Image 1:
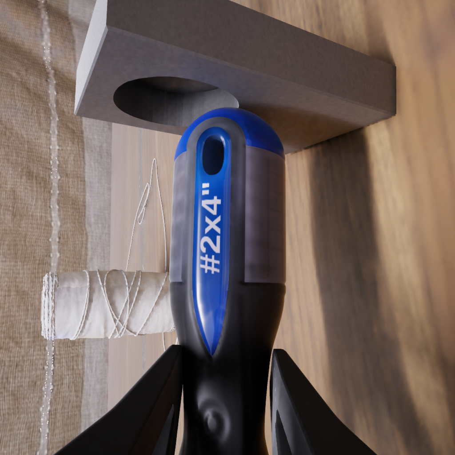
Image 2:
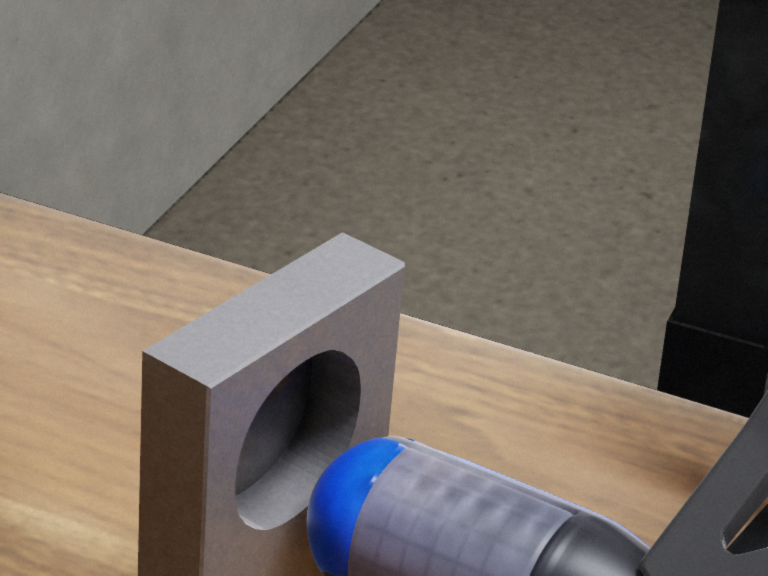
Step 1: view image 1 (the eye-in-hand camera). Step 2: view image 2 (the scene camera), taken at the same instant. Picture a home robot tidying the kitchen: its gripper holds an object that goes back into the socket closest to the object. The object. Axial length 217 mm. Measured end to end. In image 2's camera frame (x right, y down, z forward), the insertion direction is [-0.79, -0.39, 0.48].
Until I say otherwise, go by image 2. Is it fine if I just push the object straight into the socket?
No. Swing the object's tail end 5.6 degrees down in the image and 2.3 degrees toward the camera, pivoting on its leading end. Shift the object 6.8 mm up in the image and 15.4 mm toward the camera. Then push it straight in.
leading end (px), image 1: x=230, y=115
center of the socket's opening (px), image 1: x=176, y=105
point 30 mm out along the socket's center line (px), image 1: x=173, y=201
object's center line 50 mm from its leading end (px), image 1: x=227, y=275
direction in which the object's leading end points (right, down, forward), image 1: [0.02, -0.98, 0.17]
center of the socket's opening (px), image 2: x=299, y=440
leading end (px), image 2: x=323, y=493
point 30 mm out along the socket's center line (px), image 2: x=423, y=508
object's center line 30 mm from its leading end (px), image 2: x=453, y=548
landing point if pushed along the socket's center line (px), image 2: x=315, y=489
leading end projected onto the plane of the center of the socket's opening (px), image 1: x=230, y=109
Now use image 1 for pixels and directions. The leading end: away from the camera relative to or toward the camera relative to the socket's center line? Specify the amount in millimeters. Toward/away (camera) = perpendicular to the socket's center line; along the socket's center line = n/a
away, 0.5 mm
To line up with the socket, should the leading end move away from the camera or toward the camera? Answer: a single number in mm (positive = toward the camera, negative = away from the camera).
0.5
